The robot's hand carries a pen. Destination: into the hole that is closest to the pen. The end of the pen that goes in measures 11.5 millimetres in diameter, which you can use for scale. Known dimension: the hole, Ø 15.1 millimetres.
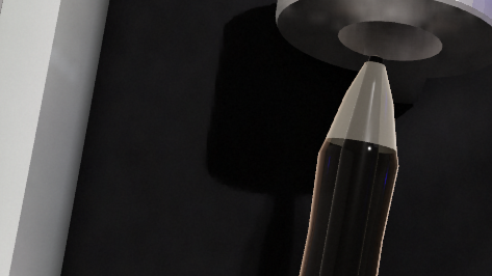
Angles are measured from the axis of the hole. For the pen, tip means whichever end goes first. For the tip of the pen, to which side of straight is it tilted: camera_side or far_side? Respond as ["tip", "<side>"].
["tip", "camera_side"]
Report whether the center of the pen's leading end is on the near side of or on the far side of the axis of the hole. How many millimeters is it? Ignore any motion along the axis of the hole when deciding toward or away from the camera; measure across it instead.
Far side, 0.2 mm
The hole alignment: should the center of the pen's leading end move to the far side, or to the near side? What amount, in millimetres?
Near side, 0.2 mm
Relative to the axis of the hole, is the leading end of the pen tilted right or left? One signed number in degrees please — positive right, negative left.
+3
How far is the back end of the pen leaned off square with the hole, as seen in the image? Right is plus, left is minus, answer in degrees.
-3°
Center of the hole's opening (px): (390, 42)
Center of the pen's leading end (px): (376, 55)
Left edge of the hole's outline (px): (337, 36)
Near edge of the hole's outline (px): (393, 21)
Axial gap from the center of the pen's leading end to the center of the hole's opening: 2.1 mm
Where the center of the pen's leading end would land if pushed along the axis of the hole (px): (378, 41)
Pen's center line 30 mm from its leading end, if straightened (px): (353, 262)
